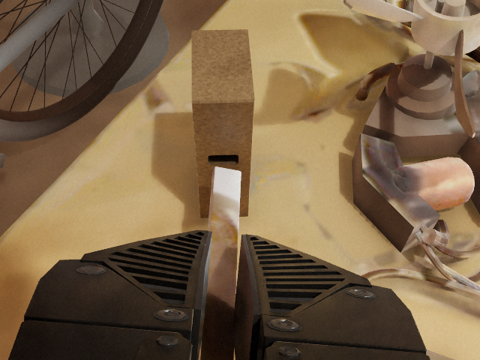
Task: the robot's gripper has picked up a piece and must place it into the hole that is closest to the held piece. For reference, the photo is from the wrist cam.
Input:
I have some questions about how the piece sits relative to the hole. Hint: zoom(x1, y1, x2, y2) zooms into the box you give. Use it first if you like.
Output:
zoom(140, 100, 300, 260)
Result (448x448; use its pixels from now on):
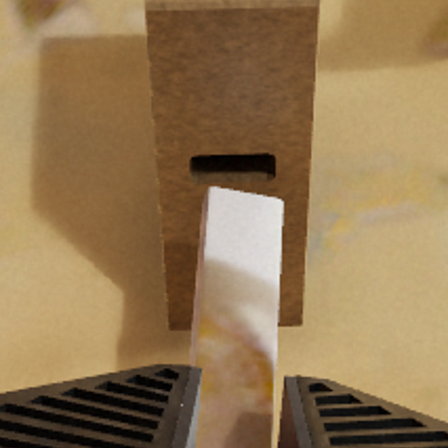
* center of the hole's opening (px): (232,168)
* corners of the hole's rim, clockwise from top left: (188,155), (276,153), (275,181), (189,184)
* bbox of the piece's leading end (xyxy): [201, 185, 284, 220]
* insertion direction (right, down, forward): [-0.05, -0.80, 0.60]
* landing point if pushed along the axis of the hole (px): (240,157)
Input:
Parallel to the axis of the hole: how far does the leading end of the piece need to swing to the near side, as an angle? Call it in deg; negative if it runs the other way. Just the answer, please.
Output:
1
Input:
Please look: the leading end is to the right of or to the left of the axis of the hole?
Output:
right
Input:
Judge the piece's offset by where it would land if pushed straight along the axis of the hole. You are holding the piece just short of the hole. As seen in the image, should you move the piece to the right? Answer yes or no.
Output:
No
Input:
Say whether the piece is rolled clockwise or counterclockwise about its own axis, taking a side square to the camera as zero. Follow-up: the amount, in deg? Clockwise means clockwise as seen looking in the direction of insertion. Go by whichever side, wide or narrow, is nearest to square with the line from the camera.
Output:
clockwise, 10°
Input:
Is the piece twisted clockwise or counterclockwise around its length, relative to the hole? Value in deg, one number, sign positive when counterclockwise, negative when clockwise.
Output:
-13
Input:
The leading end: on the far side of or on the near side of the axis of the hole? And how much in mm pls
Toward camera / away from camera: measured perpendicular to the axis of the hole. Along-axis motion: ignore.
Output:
near side, 2 mm
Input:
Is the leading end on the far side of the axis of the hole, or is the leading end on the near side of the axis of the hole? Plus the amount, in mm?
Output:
near side, 2 mm
